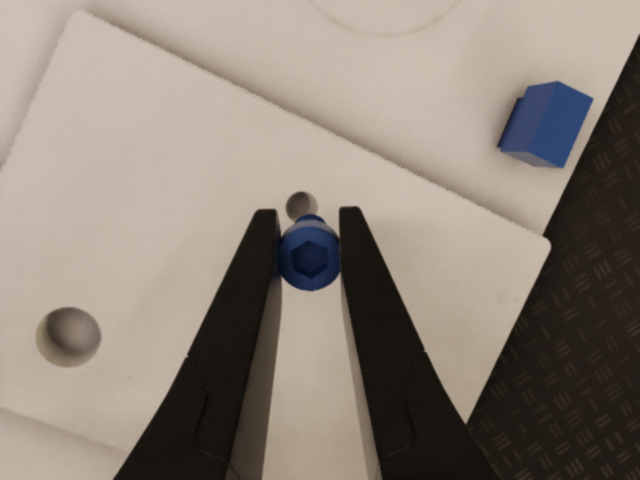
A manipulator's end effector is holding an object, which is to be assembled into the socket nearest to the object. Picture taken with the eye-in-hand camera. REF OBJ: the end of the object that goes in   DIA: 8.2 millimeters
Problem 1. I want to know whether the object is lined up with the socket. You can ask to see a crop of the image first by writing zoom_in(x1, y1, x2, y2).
zoom_in(220, 150, 370, 300)
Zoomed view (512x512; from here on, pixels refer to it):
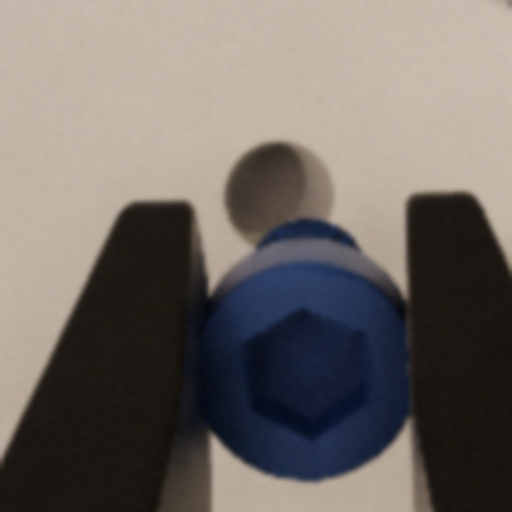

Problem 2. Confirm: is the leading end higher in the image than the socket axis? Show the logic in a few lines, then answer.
Leading end at [307, 276], socket at [279, 196]
Gap along the axis ≈ 35.3 mm
Pushed straight in, it lands at [239, 224]
Its miss has a component of 27.6 px toward the bottom of the picture
Scale that way ≈ 12.1 px/mm
Offset = 27.6 / 12.1 = 2.3 mm
Answer: no

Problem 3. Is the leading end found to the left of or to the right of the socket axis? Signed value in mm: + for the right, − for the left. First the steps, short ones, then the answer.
Leading end at [307, 276], socket at [279, 196]
Gap along the axis ≈ 35.3 mm
Pushed straight in, it lands at [239, 224]
Its miss has a component of 40.4 px to the left
Scale that way ≈ 12.03 px/mm
Offset = 40.4 / 12.03 = 3.4 mm
Answer: -3.4

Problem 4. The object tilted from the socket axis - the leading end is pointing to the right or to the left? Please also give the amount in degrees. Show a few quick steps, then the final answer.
Leading end at [307, 276]
20 mm back along its center line: [306, 342]
If it were straight, that would be at [361, 317]
The difference has a component of 54.3 px to the left
At about 16.59 px/mm, that's 54.3 / 16.59 = 3.3 mm
Its tail end leans asin(3.3 / 20) = 9° that way, so its leading end points to the right
Answer: right, 9 degrees

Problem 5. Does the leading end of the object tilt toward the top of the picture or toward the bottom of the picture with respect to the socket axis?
up

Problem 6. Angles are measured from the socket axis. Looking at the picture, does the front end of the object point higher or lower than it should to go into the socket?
higher
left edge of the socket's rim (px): [224, 197]
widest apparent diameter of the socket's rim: 109 px
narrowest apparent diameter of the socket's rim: 107 px
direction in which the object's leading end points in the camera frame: [-0.01, -0.21, 0.98]
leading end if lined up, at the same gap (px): [356, 242]
